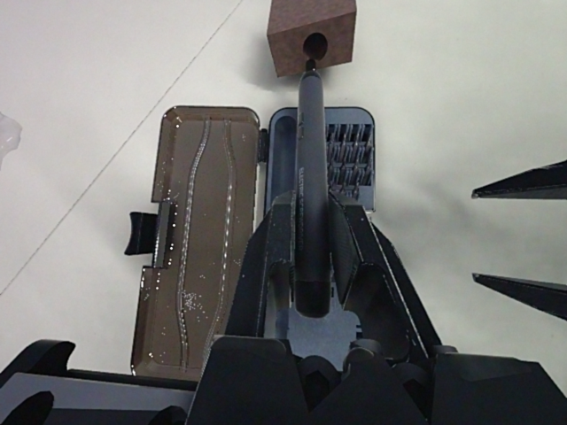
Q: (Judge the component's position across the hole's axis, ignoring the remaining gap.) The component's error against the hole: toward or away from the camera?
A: Away
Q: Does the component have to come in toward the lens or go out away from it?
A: in
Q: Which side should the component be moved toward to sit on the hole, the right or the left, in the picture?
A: right
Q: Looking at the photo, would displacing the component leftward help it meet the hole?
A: No
